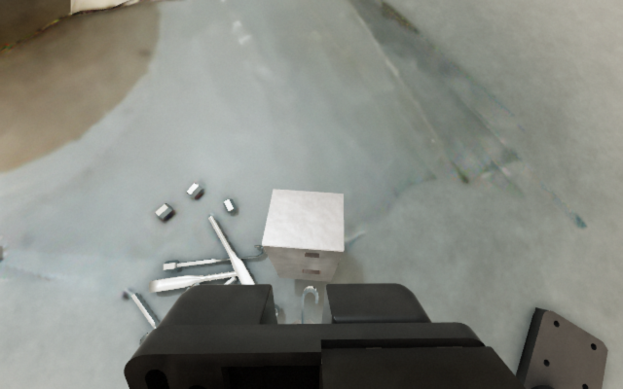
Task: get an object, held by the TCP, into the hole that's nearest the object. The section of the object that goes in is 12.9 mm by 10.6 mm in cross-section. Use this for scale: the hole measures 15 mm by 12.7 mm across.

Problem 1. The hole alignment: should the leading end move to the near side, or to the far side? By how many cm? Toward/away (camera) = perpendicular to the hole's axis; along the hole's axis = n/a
Unclear from this view: somewhere between 1.50 cm to the near side and 0.10 cm to the near side. A closer look or another angle would help.
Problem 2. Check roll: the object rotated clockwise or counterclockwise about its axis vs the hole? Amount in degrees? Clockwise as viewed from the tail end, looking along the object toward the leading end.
Hard to tell from this view: probably between 17° clockwise and 11° counterclockwise. I'd look again from closer, or from another side.
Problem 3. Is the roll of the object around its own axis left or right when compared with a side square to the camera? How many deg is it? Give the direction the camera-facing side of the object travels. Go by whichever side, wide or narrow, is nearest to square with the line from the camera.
Unclear from this view: probably between 18° left and 10° right. A closer look or another angle would help.
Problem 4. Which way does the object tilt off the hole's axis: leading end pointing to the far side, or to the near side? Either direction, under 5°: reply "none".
far side
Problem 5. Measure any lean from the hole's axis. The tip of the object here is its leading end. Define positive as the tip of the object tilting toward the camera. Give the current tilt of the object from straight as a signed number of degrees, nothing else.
-10
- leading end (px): (310, 287)
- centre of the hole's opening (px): (311, 271)
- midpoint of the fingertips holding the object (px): (302, 325)
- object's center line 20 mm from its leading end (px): (310, 317)
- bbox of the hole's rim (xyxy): [301, 269, 321, 274]
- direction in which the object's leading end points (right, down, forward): [-0.01, -0.73, 0.68]
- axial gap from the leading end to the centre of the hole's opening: 1.06 cm
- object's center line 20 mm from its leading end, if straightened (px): (308, 318)
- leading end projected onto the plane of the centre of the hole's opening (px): (311, 273)
